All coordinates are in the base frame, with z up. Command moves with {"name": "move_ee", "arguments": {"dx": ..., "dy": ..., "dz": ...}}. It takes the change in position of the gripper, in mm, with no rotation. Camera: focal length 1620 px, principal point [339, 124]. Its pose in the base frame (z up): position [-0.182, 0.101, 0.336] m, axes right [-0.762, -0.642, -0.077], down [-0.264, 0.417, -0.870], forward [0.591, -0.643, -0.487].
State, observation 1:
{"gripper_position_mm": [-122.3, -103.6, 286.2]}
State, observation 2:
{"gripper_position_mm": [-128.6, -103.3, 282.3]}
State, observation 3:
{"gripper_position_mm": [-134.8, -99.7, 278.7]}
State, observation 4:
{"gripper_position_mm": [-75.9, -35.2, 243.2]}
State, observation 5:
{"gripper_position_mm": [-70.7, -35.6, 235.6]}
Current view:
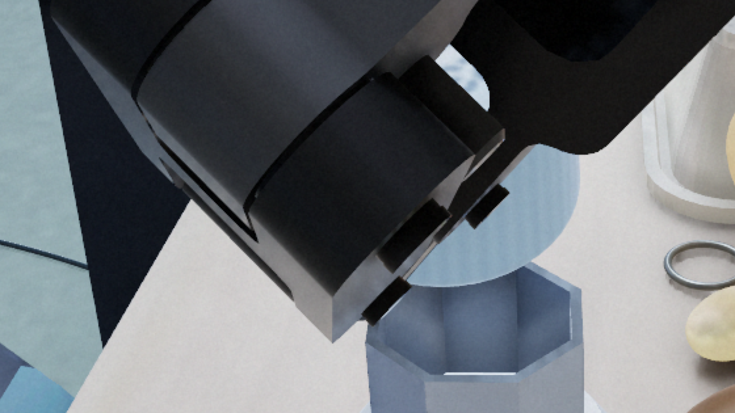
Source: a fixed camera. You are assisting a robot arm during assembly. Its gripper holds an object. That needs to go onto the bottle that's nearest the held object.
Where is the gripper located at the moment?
[-70.7, -35.6, 235.6]

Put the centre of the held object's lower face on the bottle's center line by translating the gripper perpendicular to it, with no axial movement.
{"name": "move_ee", "arguments": {"dx": -9.8, "dy": 7.9, "dz": 0.0}}
